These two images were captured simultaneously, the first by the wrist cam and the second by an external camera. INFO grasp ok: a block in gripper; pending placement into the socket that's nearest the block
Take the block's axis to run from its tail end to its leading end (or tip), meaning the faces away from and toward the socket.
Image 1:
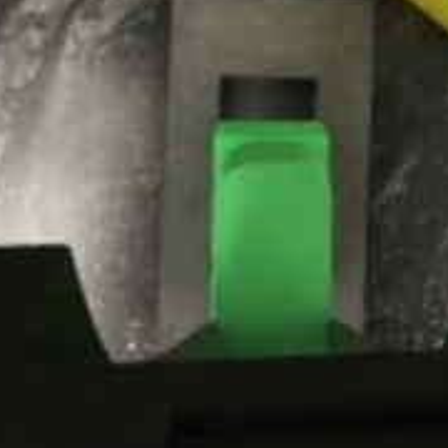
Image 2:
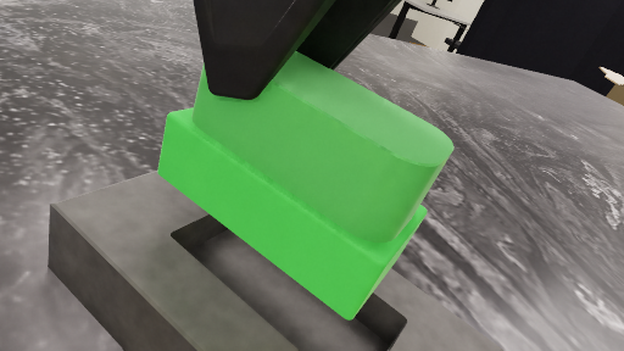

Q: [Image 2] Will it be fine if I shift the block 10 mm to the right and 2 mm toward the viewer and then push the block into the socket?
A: Yes. It's already straight, so go ahead.
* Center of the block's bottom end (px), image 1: (269, 226)
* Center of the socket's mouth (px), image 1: (265, 176)
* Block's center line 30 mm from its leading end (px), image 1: (271, 273)
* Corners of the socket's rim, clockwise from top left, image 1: (218, 74), (319, 78), (312, 277), (209, 275)
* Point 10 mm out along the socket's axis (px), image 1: (265, 185)
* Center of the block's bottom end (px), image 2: (279, 216)
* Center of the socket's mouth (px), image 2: (291, 277)
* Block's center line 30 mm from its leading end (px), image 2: (317, 121)
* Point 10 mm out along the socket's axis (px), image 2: (302, 253)
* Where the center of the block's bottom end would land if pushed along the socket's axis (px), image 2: (262, 258)
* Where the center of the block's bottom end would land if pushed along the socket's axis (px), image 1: (267, 206)
